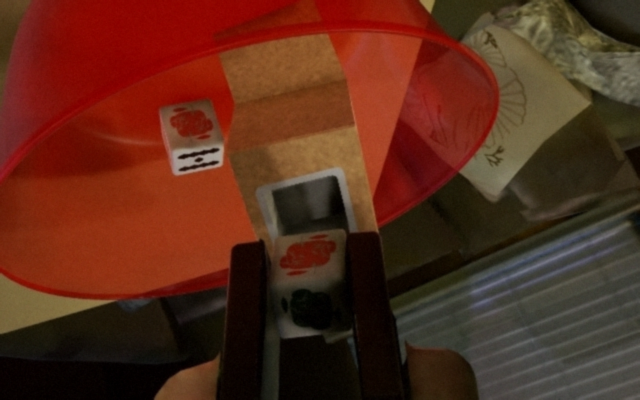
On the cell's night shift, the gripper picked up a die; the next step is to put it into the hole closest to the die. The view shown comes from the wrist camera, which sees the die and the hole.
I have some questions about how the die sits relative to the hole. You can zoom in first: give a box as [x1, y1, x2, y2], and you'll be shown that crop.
[200, 120, 430, 350]
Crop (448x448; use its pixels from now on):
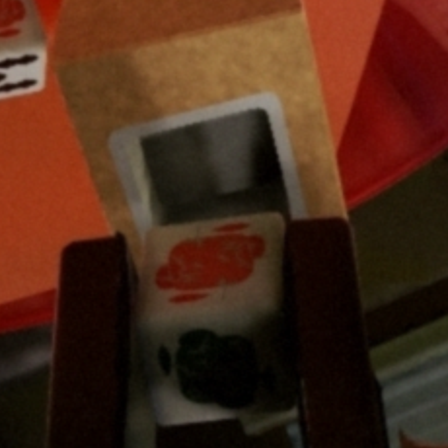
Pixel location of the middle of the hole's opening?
[210, 183]
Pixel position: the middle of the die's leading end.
[220, 270]
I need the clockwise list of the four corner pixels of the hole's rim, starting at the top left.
[121, 136], [265, 106], [295, 226], [159, 253]
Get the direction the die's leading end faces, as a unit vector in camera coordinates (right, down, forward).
[-0.01, -0.56, 0.83]
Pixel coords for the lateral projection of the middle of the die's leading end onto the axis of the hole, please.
[212, 231]
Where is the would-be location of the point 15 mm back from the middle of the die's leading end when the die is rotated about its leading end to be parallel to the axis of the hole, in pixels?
[224, 360]
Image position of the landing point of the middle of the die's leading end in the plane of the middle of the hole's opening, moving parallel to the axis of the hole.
[218, 220]
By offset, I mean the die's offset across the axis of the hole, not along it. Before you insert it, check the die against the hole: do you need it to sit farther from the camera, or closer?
Closer
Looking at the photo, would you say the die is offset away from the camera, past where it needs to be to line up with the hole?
Yes
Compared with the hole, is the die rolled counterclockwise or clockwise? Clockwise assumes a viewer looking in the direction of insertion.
clockwise
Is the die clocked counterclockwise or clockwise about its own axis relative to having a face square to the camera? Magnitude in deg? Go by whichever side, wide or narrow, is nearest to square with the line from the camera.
counterclockwise, 6°
